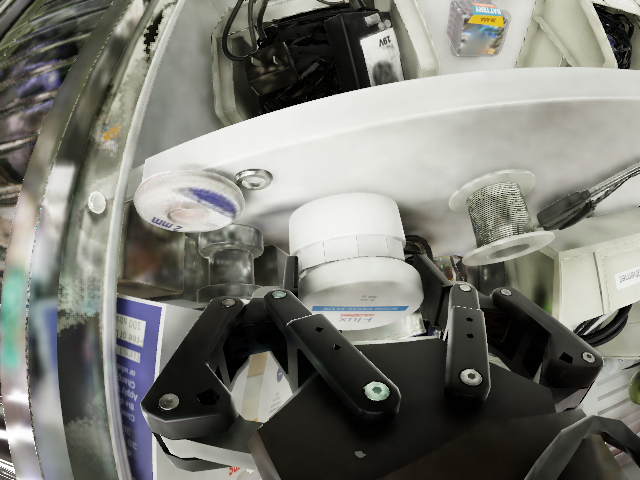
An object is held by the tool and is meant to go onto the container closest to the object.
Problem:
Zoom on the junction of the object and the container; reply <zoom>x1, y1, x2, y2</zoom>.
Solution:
<zoom>260, 180, 460, 380</zoom>
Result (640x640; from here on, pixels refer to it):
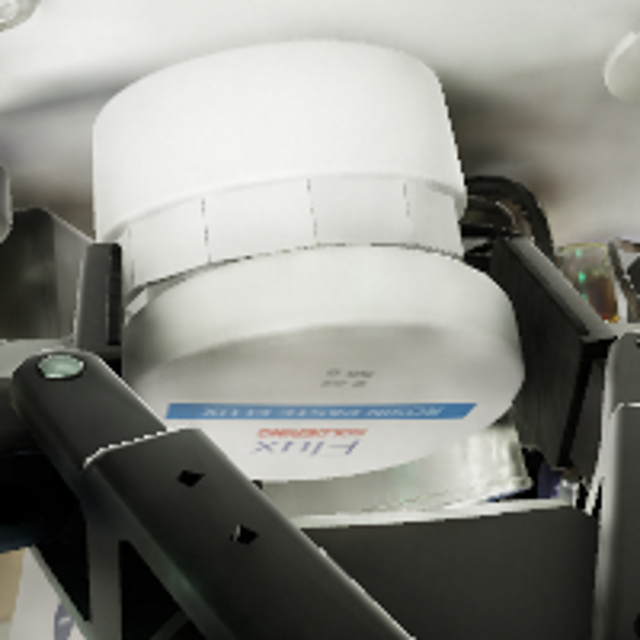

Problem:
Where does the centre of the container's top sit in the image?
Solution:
[291, 293]

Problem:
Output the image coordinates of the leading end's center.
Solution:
[315, 345]

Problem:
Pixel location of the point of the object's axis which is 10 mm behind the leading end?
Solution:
[321, 403]

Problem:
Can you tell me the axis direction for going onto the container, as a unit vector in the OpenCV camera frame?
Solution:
[-0.10, -0.94, 0.32]

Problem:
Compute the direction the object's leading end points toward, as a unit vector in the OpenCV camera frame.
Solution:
[-0.04, -0.82, 0.57]

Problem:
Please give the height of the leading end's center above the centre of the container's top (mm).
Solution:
9.0 mm

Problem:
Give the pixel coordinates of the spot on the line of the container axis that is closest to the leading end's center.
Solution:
[298, 347]

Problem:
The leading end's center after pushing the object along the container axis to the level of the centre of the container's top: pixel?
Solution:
[308, 291]

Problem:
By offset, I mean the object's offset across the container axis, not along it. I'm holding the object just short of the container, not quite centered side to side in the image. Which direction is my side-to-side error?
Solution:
Rightward.

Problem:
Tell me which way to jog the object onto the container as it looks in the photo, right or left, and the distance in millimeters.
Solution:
Left, 2.7 millimeters

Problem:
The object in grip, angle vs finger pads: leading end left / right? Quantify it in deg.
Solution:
0°

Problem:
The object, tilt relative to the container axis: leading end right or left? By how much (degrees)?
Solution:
Right, 1°

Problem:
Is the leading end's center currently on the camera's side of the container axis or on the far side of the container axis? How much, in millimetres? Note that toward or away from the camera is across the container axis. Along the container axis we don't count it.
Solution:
Can't tell exactly from this view: probably between 3.0 mm to the camera's side and 8.0 mm to the far side. A closer look or another angle would help.

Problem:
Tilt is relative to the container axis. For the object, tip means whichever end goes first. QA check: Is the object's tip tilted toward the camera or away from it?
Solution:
The tip is tilted 16° away from the camera.
